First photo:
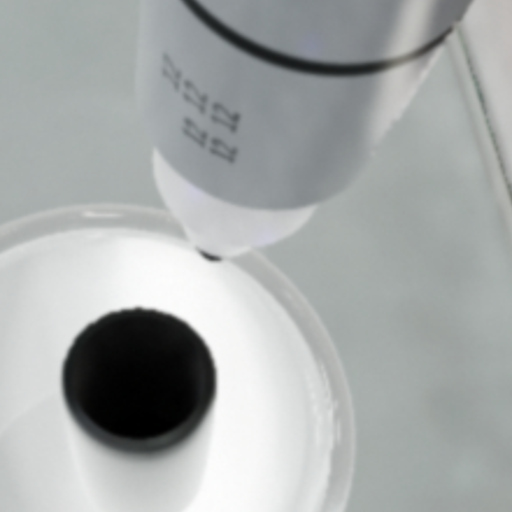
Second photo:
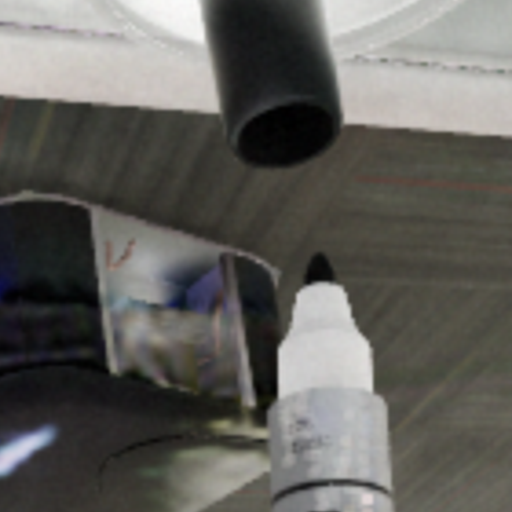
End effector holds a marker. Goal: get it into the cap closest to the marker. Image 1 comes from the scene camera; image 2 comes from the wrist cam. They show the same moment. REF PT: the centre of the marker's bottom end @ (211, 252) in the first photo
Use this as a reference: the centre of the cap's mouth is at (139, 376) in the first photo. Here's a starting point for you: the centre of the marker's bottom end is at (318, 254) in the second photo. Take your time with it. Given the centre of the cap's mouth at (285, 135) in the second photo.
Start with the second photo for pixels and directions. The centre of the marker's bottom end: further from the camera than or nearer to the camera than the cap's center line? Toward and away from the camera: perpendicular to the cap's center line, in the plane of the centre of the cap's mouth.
further
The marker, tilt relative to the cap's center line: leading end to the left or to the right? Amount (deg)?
right, 7°
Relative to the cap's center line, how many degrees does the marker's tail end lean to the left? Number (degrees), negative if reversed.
7
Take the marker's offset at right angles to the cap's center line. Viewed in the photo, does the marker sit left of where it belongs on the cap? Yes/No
No
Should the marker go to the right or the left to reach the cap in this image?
The left
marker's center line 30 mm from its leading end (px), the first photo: (284, 29)
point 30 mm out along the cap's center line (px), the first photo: (133, 220)
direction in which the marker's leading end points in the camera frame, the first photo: [-0.14, 0.24, 0.96]
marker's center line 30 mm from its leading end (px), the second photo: (328, 451)
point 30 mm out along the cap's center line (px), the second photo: (320, 325)
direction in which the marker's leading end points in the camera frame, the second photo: [0.01, -0.94, 0.34]
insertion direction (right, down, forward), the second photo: [-0.10, -0.93, 0.36]
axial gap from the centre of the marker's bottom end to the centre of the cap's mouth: 14 mm
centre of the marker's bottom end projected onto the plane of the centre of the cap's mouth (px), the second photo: (302, 170)
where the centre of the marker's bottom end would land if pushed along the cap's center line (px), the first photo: (202, 318)
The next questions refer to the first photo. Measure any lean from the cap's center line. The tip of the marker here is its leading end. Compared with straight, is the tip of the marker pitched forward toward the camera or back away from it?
The tip is pitched back away from the camera.
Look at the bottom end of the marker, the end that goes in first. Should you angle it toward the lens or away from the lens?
toward
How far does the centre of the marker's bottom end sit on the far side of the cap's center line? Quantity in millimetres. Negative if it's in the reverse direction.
7
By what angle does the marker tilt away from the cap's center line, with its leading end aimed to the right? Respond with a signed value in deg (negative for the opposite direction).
-4
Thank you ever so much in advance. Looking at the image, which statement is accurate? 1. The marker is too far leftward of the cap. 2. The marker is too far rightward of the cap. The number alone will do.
2
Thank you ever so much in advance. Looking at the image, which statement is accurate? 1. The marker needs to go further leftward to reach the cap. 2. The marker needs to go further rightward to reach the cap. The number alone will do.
1
